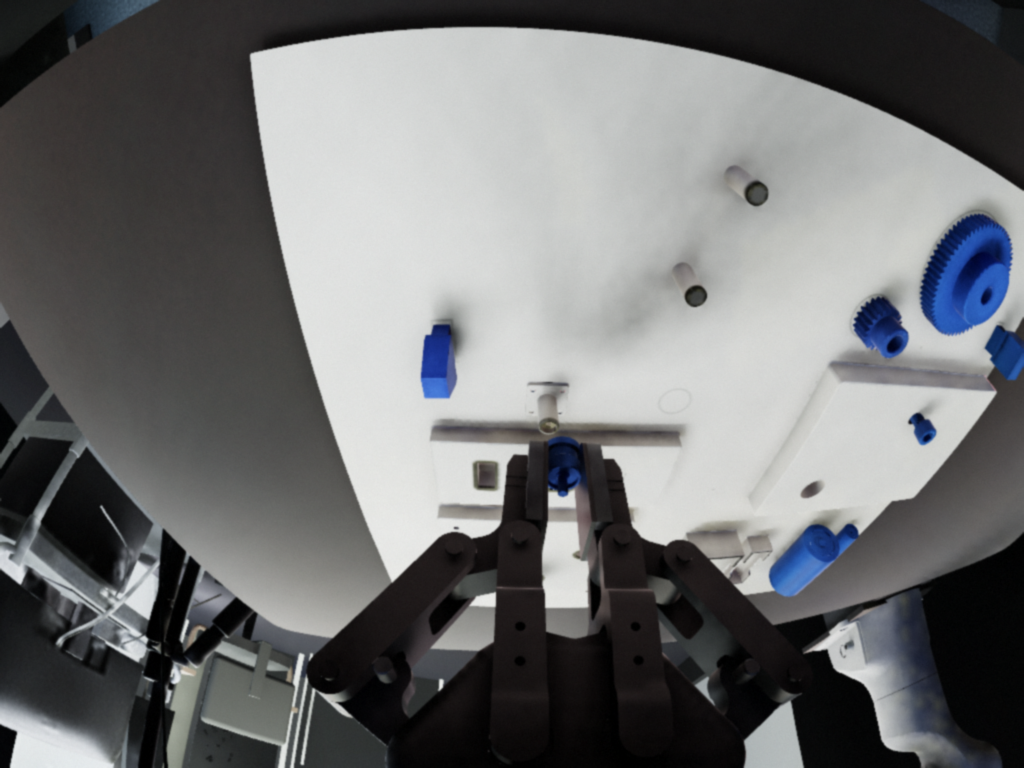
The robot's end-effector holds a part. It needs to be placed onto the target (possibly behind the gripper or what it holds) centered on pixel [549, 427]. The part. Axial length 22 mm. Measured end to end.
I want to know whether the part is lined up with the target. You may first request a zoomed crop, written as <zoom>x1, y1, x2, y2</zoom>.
<zoom>430, 360, 590, 520</zoom>
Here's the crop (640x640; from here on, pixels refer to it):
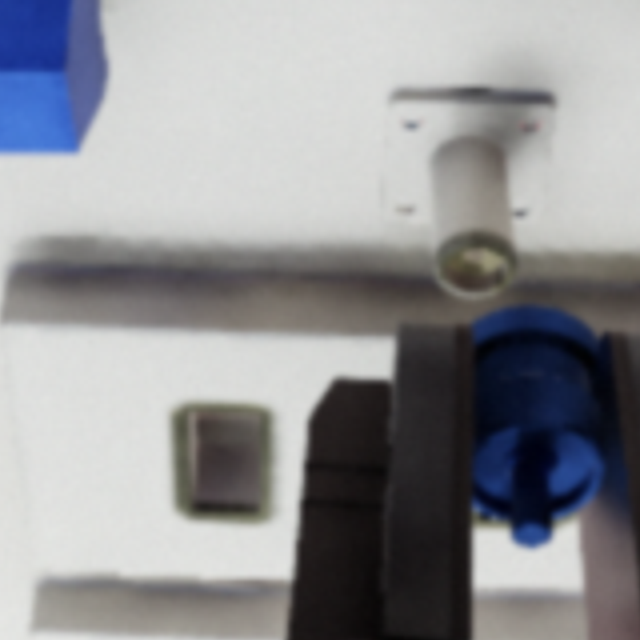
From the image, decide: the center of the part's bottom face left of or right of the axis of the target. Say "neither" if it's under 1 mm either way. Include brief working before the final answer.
Leading end at x=527, y=355, target at x=476, y=271
Gap along the axis ≈ 14.0 mm
Pushed straight on, it lands at x=518, y=246
Its miss has a component of 43.8 px right
Scale that way ≈ 10.14 px/mm
Offset = 43.8 / 10.14 = 4.3 mm
Final answer: right
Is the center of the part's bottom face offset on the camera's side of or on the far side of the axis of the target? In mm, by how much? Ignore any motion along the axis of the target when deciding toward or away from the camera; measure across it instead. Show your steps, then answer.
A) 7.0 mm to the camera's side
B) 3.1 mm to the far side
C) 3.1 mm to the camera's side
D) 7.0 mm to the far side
Leading end at x=527, y=355, target at x=476, y=271
Gap along the axis ≈ 14.0 mm
Pushed straight on, it lands at x=518, y=246
Its miss has a component of 21.4 px towards the camera
Scale that way ≈ 6.91 px/mm
Offset = 21.4 / 6.91 = 3.1 mm
Final answer: C
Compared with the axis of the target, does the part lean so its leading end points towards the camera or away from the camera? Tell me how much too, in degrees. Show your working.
If it were straight, the part would be seen about 50° from end-on
It's seen about 44° from end-on
Its tail end leans 50 - 44 = 6° towards the camera, so its leading end points away from the camera
Final answer: away, 6°
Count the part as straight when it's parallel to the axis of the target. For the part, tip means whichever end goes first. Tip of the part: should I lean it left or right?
Left.
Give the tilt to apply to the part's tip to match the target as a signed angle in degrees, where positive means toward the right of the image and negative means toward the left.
-2°
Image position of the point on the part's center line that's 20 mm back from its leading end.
x=533, y=518
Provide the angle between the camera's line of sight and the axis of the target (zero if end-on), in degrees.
47°
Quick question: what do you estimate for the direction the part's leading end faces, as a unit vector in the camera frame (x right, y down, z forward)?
[0.05, -0.59, 0.81]
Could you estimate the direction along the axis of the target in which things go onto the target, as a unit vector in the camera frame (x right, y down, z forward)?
[0.01, -0.67, 0.75]
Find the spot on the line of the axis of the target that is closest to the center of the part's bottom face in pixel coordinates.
x=482, y=380
